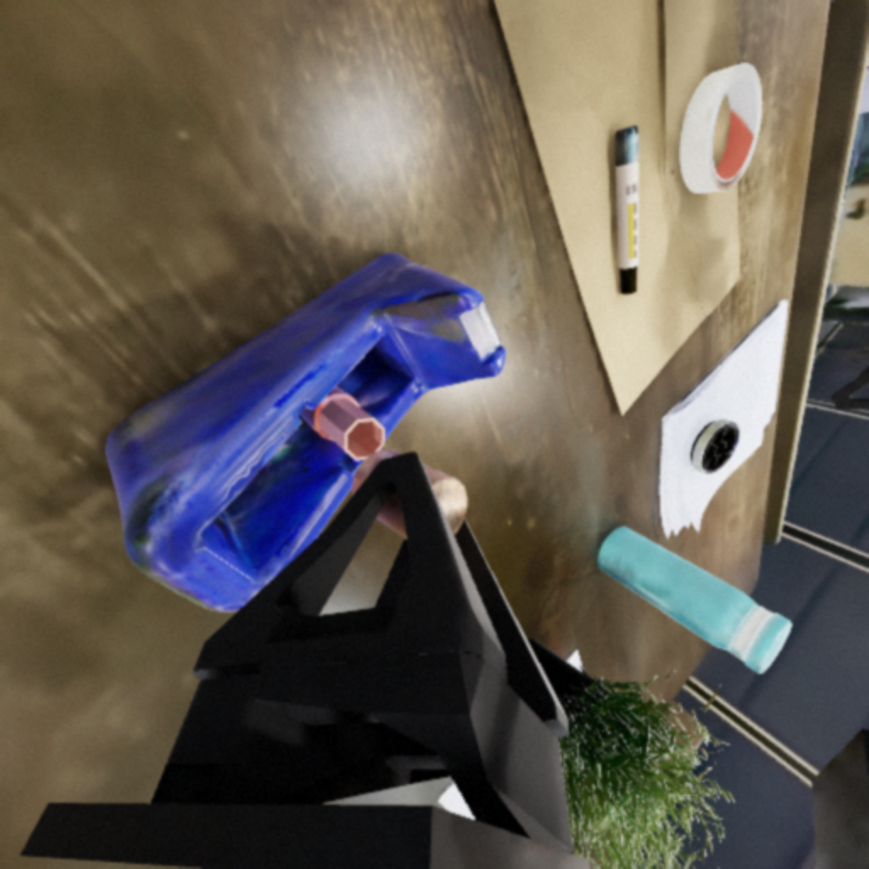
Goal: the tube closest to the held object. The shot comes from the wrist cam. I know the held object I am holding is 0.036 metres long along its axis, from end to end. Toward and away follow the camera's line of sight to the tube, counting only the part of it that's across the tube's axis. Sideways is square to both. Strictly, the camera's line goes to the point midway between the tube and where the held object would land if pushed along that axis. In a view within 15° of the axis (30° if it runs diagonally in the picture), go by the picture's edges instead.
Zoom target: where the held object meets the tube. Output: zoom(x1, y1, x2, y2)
zoom(270, 360, 440, 530)
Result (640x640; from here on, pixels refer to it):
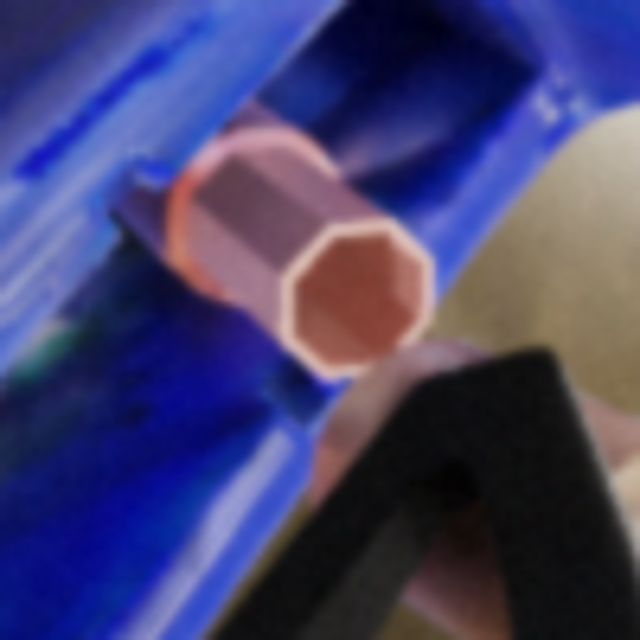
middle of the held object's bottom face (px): [414, 455]
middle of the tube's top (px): [358, 300]
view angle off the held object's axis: 41°
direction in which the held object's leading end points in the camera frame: [-0.67, -0.24, 0.70]
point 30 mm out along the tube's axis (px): [480, 399]
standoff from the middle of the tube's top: 26.1 mm
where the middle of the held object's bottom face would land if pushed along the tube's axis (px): [315, 363]
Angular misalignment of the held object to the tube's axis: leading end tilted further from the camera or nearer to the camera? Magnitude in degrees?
nearer, 3°
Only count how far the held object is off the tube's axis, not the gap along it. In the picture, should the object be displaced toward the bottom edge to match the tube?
No
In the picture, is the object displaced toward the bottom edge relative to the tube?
Yes
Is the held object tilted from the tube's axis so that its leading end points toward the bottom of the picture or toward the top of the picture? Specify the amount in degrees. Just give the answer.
down, 9°
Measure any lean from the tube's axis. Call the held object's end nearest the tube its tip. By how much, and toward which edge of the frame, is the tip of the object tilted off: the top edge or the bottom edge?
9° toward the bottom edge
